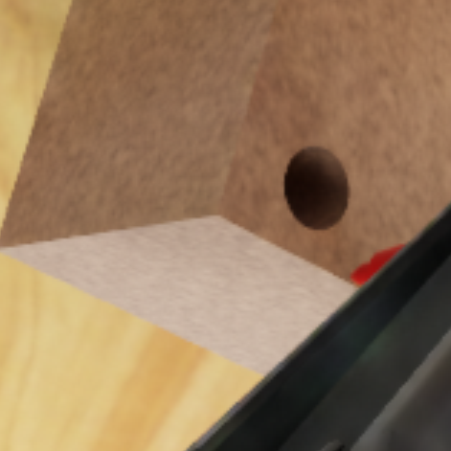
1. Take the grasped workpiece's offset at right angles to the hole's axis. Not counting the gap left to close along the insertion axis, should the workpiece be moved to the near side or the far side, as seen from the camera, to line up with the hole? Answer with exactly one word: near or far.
near

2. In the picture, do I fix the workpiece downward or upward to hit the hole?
Fix it upward in the picture.

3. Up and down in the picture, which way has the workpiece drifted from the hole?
Down

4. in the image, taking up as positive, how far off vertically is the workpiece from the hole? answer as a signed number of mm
-8.8 mm
